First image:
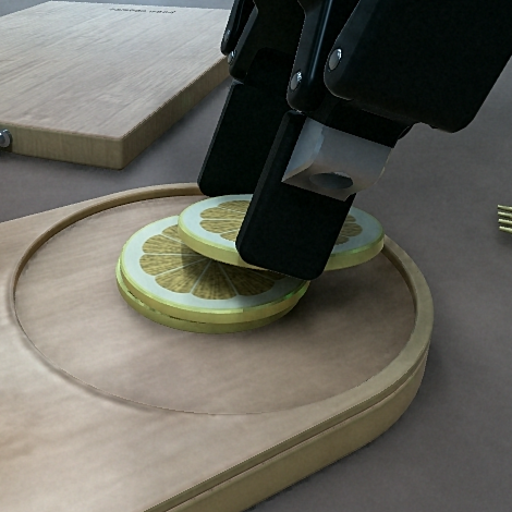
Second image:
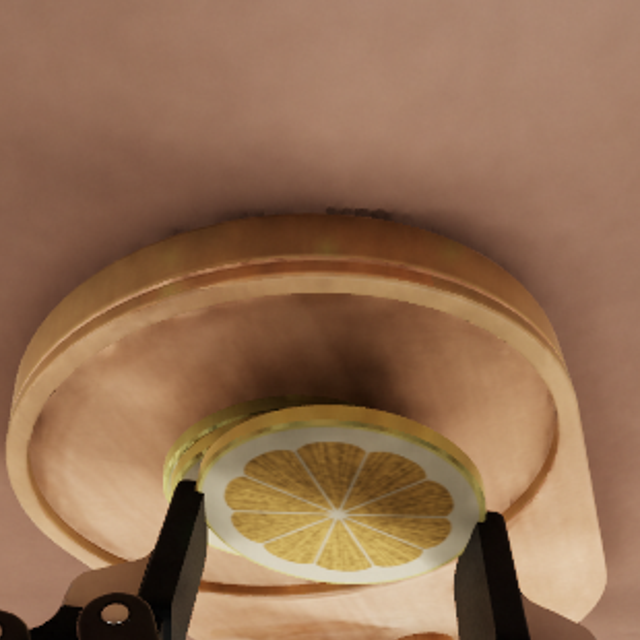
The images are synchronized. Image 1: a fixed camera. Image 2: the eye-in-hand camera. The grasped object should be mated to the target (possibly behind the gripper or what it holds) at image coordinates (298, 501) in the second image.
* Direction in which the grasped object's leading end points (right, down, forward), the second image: [0.10, -0.81, 0.58]
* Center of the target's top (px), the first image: (214, 254)
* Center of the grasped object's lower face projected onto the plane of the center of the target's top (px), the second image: (334, 457)
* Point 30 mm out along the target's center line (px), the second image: (308, 624)
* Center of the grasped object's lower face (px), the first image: (277, 234)
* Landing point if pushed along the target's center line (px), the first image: (275, 263)
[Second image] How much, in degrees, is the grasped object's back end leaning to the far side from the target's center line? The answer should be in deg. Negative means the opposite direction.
-3
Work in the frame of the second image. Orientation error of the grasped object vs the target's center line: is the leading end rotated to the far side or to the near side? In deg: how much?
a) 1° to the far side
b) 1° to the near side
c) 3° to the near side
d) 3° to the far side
d
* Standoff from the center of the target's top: 10 mm
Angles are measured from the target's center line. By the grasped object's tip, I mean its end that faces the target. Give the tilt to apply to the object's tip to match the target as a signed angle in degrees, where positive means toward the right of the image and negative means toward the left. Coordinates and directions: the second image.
-10°
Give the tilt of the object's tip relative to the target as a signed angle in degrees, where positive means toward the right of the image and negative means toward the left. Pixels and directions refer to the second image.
+10°
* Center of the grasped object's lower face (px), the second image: (339, 497)
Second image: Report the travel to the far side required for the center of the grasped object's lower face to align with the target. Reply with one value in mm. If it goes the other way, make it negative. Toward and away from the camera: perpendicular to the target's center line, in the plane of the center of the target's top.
16
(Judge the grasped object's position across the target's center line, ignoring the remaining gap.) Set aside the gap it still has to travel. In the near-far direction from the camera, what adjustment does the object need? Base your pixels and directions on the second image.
Move it farther from the camera.
